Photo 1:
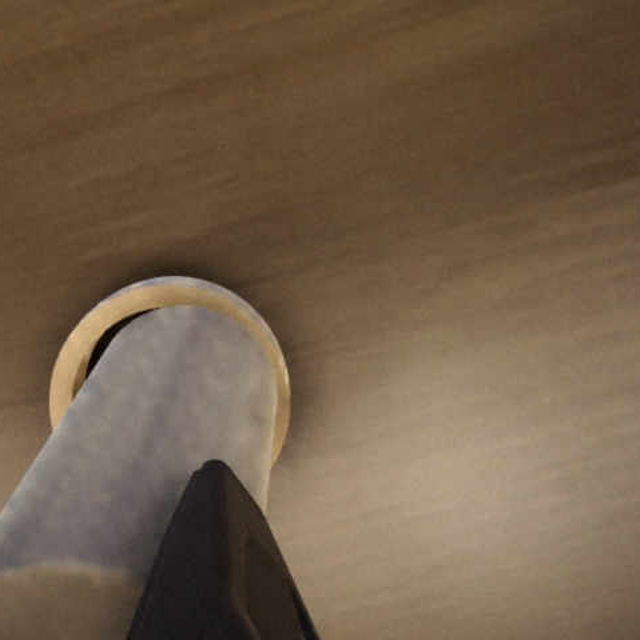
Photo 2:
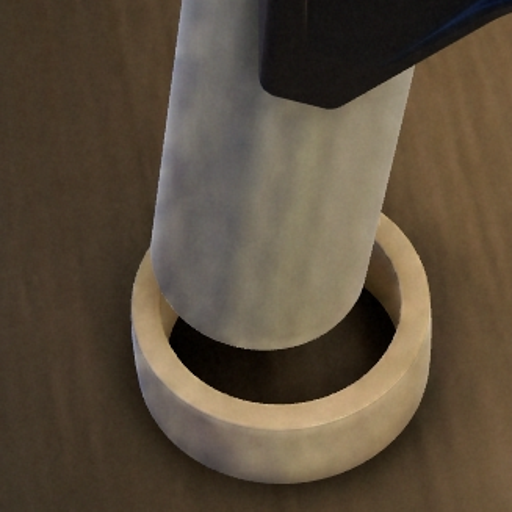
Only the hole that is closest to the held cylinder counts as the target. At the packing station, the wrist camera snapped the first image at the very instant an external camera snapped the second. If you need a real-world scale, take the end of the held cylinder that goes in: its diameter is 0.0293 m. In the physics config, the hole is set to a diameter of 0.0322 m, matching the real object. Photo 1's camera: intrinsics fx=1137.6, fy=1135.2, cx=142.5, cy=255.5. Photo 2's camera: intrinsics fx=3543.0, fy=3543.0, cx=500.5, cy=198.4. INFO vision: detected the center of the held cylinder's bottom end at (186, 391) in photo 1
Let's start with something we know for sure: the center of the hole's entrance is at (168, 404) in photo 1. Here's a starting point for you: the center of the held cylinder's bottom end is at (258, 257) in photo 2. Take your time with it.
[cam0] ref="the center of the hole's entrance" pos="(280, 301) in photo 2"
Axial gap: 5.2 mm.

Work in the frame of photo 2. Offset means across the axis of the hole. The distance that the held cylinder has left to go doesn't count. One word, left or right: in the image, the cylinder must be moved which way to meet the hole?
right
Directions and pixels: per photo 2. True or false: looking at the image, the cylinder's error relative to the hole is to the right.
False
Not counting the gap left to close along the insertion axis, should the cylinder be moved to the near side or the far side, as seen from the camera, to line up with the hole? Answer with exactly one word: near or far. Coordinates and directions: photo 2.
near
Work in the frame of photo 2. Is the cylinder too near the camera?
No
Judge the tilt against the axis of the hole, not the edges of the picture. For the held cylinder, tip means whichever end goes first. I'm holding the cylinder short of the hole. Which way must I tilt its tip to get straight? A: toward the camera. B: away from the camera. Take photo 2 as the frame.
A
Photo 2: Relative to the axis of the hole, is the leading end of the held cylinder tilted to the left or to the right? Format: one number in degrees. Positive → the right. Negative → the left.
-7
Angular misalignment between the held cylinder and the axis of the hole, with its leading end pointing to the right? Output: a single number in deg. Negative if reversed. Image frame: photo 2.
-7
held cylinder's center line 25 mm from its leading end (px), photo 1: (167, 448)
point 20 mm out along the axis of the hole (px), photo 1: (158, 430)
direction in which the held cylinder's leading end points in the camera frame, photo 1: [0.14, -0.20, 0.97]
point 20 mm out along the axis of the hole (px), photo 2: (276, 216)
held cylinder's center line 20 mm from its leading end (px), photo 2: (273, 179)
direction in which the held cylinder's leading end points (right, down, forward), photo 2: [-0.15, 0.52, 0.84]
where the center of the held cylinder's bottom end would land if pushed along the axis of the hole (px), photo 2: (260, 278)
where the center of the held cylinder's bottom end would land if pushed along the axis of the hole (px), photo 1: (188, 385)
